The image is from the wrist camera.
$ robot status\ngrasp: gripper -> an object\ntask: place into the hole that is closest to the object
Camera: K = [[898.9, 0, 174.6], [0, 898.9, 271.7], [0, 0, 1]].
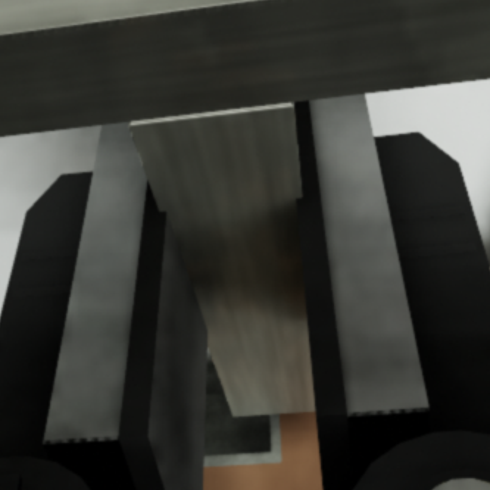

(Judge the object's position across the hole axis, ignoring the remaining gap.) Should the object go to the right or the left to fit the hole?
It should go to the left.
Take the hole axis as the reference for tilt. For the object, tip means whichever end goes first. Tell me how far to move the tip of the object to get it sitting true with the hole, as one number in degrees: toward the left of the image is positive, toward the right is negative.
2.1°
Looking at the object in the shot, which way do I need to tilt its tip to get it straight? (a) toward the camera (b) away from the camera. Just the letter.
a
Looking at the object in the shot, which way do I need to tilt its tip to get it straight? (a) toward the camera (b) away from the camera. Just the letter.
a
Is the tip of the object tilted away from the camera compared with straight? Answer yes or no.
yes
